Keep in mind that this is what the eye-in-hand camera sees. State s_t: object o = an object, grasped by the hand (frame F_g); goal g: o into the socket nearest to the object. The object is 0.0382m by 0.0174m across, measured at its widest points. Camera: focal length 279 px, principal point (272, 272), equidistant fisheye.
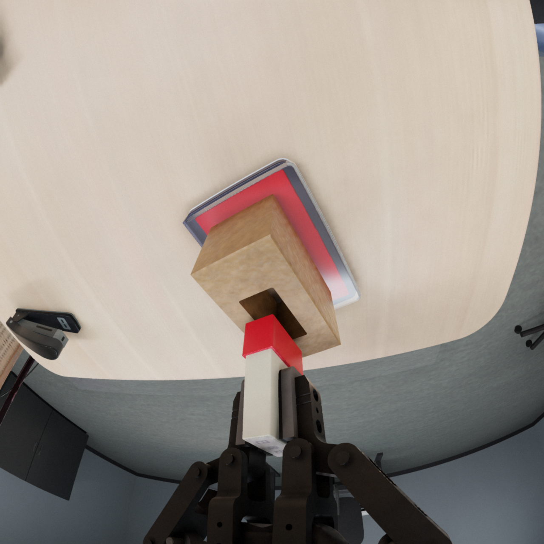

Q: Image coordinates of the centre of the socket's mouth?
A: (274, 319)
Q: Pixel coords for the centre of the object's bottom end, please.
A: (275, 338)
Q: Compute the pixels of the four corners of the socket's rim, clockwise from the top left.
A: (238, 301), (272, 286), (307, 334), (276, 345)
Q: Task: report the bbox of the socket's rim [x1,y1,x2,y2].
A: [238, 286, 307, 345]
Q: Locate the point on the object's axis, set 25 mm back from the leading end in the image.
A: (274, 375)
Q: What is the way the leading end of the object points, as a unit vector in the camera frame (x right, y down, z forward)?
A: [0.01, -0.60, 0.80]
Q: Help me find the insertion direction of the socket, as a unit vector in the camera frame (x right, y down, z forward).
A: [0.02, -0.59, 0.80]
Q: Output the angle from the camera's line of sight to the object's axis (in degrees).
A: 51
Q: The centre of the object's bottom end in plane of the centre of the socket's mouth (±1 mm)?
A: No
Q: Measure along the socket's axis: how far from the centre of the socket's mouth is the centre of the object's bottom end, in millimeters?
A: 5.8 mm
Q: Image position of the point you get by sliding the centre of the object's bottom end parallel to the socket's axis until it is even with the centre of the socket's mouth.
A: (275, 331)
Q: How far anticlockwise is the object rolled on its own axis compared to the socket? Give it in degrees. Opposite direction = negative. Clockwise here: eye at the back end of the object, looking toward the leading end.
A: -2
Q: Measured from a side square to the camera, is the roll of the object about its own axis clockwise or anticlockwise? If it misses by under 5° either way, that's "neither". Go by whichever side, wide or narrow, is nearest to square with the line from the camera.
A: Anticlockwise
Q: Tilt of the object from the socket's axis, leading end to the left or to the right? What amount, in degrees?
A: 1° left
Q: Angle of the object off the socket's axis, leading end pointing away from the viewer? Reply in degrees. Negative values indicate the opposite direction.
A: 0
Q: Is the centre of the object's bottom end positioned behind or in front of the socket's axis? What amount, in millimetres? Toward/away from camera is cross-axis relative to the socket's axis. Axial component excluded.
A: 10.4 mm behind
